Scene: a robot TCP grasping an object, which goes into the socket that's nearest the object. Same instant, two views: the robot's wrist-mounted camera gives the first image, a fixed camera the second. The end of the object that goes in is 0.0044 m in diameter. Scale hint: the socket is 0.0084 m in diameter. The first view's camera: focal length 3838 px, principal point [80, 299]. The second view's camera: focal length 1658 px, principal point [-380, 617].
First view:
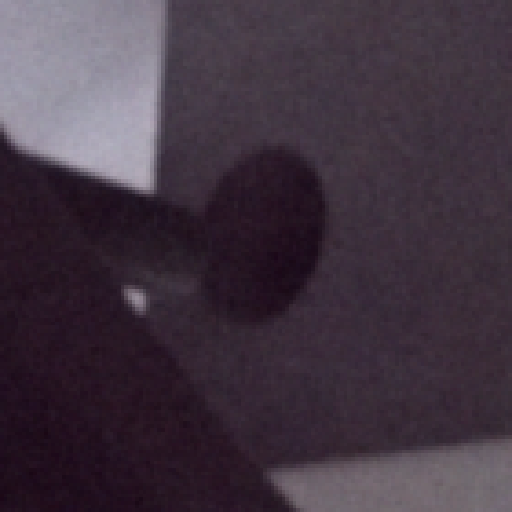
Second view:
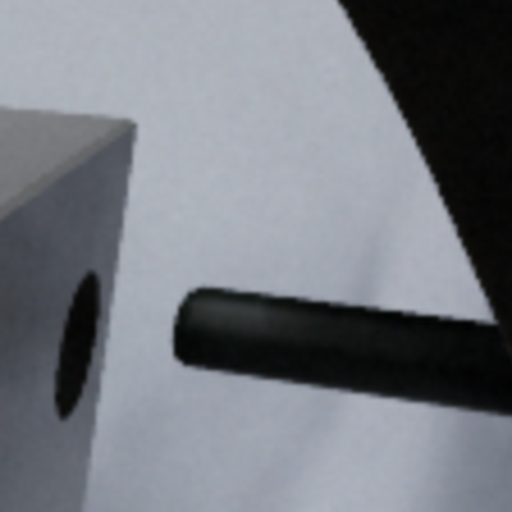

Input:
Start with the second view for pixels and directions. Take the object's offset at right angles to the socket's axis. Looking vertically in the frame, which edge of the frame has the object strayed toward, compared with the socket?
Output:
The top edge

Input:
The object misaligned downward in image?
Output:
No

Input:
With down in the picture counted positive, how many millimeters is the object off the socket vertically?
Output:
-2.0 mm

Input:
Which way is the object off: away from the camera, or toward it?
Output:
toward
